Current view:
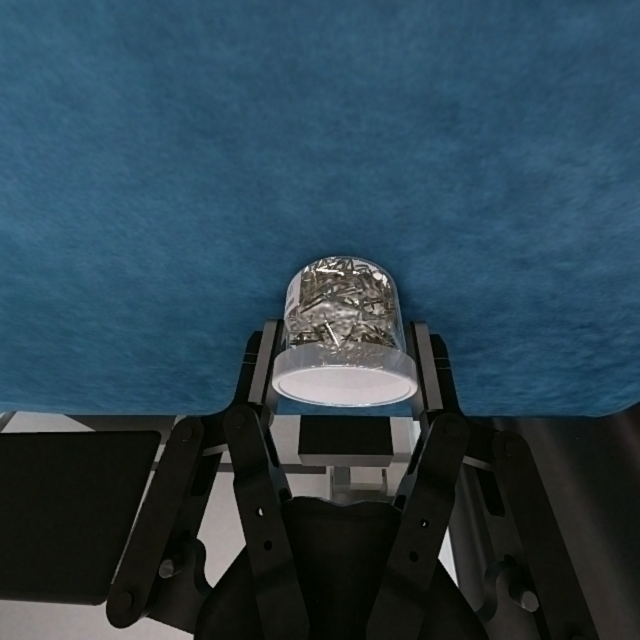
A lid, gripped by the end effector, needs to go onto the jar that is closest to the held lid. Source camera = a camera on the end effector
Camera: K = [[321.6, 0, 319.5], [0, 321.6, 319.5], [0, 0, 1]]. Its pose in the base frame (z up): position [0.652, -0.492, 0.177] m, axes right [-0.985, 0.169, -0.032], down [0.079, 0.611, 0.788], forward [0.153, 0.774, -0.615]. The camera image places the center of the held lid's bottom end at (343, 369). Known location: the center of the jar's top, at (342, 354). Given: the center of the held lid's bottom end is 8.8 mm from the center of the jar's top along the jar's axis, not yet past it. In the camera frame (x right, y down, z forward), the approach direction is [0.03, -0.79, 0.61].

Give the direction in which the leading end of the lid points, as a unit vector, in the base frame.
[-0.05, -0.17, -0.98]
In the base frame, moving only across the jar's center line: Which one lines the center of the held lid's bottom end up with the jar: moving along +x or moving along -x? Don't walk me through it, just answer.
+x
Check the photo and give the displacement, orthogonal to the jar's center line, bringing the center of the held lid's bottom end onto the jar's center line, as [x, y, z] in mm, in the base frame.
[0.7, 2.6, 0.0]
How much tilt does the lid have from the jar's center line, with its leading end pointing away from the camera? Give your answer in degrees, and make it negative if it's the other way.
-10.0
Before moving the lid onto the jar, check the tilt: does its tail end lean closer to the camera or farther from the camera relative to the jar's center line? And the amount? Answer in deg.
farther, 10.0 degrees
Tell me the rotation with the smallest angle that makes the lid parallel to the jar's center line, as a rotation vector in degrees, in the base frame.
[10, -3, 0]
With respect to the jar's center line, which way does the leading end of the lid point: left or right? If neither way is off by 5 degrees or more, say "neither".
neither
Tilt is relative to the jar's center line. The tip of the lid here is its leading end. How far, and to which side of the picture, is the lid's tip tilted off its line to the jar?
1.6° to the right
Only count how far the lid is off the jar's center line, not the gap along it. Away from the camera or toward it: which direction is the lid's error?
Toward the camera.
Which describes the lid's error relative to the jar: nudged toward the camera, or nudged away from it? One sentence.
It's nudged toward the camera.
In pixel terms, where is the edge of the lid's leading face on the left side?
(275, 367)
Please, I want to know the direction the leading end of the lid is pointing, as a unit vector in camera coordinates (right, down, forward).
[0.05, -0.88, 0.47]
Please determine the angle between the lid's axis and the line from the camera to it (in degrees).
70.7 degrees
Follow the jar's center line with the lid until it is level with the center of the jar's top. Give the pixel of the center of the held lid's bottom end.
(343, 351)
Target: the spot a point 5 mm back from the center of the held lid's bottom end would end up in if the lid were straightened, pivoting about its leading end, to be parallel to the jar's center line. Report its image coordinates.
(343, 380)
